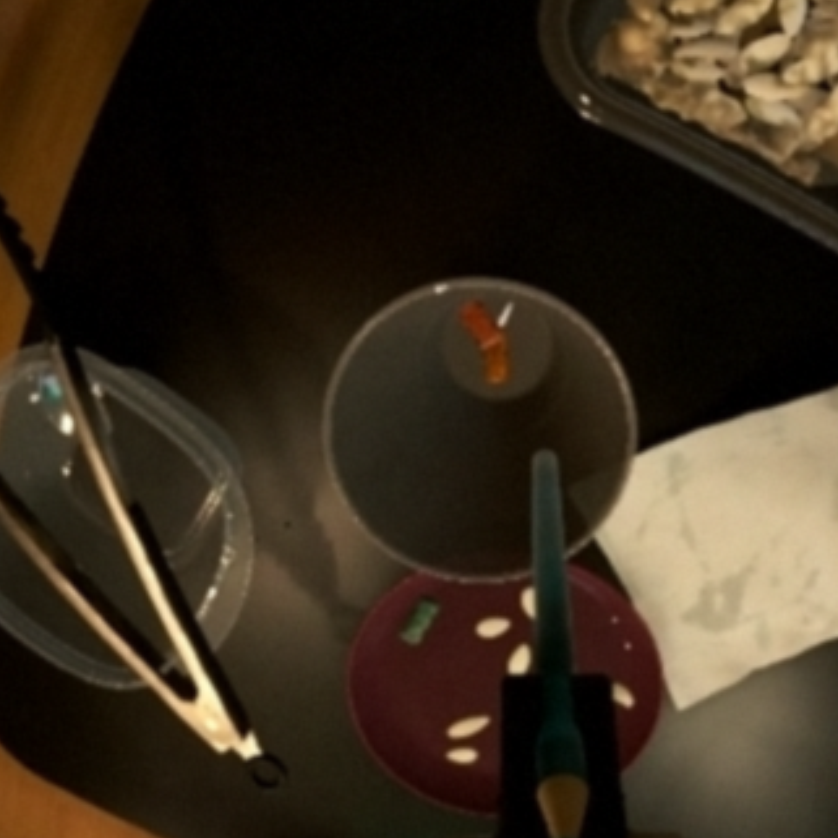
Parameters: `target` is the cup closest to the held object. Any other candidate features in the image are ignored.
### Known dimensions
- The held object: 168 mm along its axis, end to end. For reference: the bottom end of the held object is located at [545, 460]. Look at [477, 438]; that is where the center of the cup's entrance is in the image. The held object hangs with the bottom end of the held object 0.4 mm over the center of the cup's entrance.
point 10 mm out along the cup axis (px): [476, 447]
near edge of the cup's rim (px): [486, 285]
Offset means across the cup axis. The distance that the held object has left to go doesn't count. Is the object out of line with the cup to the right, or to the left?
right
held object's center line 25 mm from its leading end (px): [546, 487]
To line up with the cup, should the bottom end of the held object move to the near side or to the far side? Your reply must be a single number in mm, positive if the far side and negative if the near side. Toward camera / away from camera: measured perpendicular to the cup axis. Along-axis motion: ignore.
-5.6
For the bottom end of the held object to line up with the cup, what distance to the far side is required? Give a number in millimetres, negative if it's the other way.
-5.6
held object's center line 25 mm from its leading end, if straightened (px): [547, 486]
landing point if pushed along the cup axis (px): [545, 459]
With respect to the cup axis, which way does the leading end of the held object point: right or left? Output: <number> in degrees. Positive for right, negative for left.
1
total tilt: 1 deg
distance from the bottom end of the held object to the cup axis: 21.9 mm
